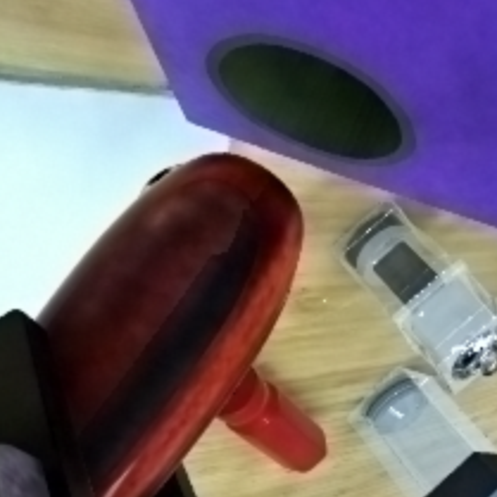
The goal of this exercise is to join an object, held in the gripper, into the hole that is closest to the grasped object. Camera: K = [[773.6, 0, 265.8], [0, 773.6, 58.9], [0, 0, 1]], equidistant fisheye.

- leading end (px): [261, 179]
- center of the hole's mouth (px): [308, 105]
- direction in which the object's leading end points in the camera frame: [0.53, -0.67, 0.52]
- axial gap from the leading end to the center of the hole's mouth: 14.5 mm
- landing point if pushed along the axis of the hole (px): [293, 113]
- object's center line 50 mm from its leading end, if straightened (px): [135, 432]
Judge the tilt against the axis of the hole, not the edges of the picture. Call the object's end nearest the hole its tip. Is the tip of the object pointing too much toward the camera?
No
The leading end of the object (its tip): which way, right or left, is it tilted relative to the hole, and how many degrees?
Right, 9°
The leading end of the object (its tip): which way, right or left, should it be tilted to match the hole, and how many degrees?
Left, 9°
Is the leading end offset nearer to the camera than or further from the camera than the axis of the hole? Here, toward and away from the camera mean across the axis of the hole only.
further
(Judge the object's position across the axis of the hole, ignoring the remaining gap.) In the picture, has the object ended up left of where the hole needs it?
Yes
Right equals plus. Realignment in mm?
1.9 mm
